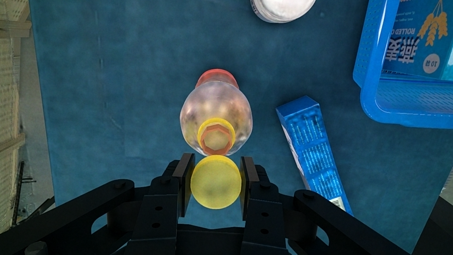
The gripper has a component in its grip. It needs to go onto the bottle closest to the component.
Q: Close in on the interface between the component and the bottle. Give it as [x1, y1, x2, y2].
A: [160, 110, 270, 220]
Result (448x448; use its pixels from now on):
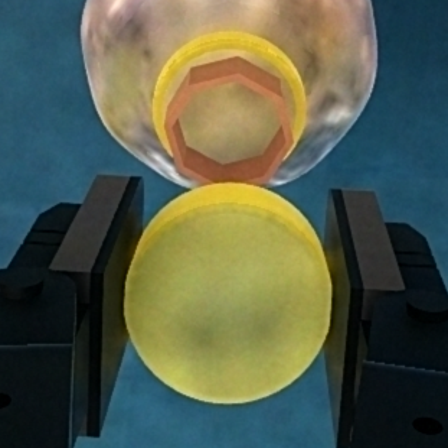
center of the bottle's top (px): (229, 134)
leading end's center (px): (229, 275)
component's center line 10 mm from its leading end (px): (228, 297)
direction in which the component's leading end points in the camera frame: [-0.03, -0.11, 0.99]
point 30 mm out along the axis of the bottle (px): (227, 210)
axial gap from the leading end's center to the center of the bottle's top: 37.2 mm
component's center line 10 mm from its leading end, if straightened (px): (229, 312)
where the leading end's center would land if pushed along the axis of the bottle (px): (230, 170)
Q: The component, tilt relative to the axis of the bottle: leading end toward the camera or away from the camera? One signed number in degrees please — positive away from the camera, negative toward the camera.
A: 13
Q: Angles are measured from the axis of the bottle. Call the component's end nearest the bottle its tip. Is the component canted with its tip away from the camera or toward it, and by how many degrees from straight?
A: Tip away from the camera, 13°
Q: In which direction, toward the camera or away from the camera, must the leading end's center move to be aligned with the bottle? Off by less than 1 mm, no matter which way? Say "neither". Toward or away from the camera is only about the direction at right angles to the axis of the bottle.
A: toward
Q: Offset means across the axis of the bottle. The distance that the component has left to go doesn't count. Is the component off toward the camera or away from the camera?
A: away from the camera
